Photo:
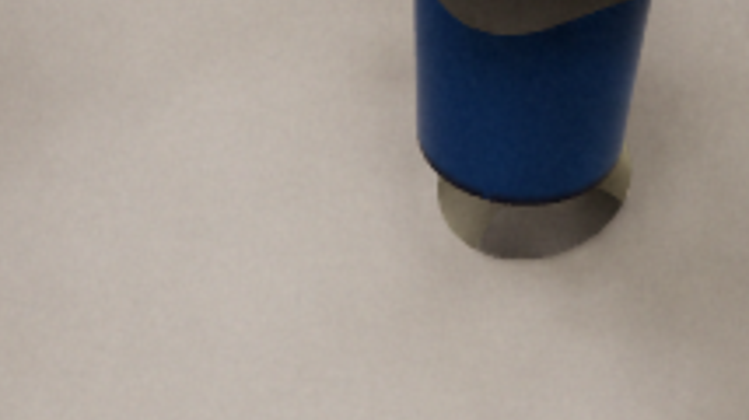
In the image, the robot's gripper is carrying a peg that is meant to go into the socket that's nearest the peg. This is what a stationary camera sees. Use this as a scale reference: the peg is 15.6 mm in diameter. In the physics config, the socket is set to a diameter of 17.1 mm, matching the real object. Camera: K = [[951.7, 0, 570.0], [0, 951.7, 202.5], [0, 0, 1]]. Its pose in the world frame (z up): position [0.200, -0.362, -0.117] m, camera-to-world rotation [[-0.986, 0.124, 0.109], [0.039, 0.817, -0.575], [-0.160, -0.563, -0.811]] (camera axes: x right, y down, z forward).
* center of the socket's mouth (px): [533, 174]
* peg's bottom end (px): [520, 135]
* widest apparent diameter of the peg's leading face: 206 px
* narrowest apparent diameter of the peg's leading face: 140 px
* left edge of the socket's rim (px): [439, 205]
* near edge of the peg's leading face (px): [547, 209]
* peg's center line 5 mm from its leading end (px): [524, 84]
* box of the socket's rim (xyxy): [439, 100, 630, 257]
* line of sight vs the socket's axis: 38°
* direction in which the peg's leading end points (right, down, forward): [-0.10, 0.69, 0.72]
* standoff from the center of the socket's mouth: 11.1 mm
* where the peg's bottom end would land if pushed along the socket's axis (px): [546, 215]

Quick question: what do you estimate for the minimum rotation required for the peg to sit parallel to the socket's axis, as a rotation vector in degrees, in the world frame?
[-8, 15, 0]

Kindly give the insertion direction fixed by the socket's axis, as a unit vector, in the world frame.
[0.00, 0.00, -1.00]

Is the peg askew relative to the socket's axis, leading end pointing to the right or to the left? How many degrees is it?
17° left

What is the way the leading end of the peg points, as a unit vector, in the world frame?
[0.26, 0.14, -0.95]

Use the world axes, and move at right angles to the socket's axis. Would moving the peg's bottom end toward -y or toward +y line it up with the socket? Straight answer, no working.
-y

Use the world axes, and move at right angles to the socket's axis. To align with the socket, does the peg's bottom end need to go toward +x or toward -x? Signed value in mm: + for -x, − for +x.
-1.1

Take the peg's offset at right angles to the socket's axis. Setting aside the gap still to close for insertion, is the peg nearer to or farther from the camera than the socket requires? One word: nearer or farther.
nearer

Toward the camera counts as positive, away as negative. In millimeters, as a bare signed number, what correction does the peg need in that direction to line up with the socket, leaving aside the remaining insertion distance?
-4.7

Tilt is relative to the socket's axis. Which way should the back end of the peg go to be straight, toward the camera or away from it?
Toward the camera, by 5°.
